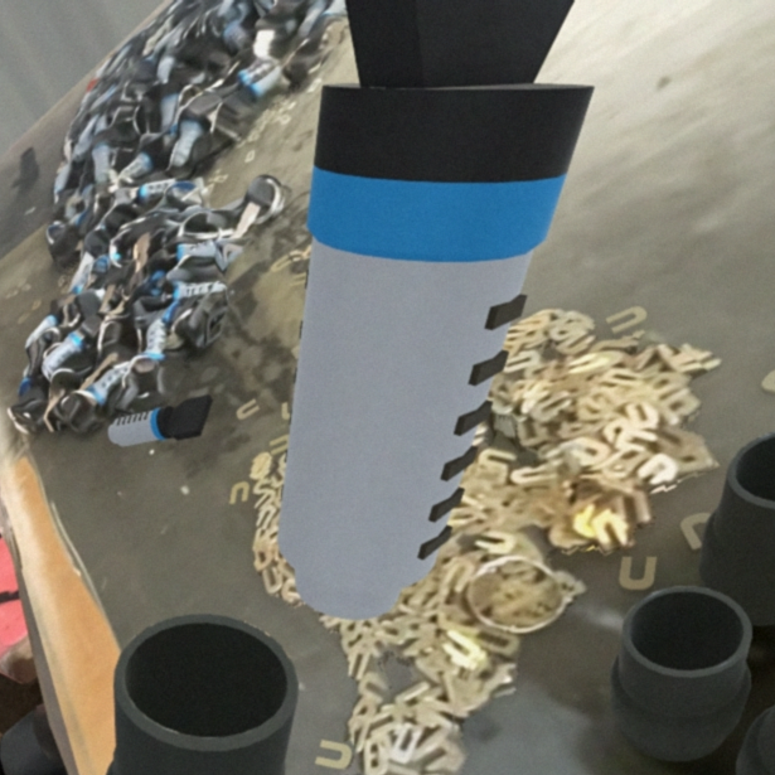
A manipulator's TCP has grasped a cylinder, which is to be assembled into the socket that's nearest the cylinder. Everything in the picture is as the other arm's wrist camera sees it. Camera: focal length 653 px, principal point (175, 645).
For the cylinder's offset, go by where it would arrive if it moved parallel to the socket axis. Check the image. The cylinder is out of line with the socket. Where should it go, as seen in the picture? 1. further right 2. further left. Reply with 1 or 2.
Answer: 2

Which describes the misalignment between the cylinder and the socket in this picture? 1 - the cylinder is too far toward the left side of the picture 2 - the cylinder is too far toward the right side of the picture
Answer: 2

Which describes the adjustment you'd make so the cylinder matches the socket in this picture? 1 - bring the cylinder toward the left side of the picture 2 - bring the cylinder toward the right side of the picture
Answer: 1
